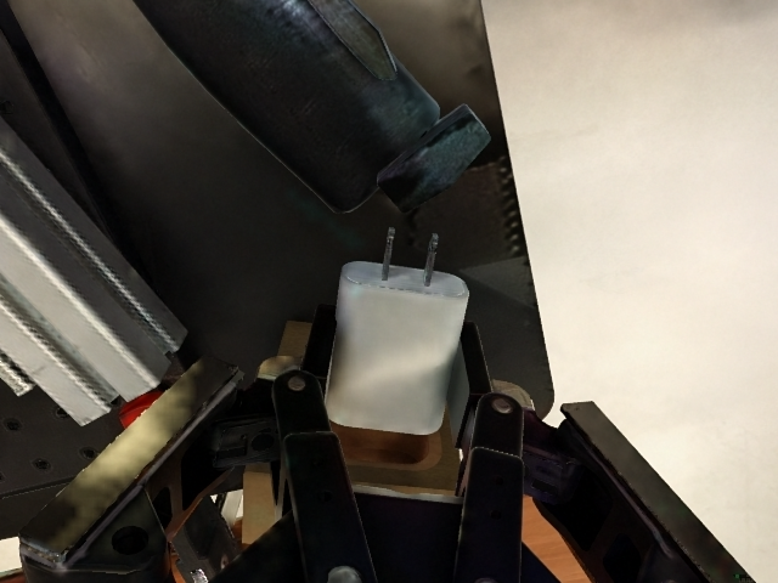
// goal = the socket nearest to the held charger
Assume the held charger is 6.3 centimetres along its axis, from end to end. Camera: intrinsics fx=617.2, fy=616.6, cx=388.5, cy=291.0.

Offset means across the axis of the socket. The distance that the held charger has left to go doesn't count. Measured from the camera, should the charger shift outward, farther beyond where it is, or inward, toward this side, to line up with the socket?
Outward

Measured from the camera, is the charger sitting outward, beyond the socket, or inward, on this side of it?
Inward

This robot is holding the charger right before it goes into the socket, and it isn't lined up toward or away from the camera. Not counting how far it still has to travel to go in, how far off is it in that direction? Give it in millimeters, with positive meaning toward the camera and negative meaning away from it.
+4.0 mm

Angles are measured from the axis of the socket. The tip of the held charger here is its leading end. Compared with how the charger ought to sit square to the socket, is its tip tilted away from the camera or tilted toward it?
Toward it

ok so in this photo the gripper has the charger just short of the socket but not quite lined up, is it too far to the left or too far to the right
too far to the right
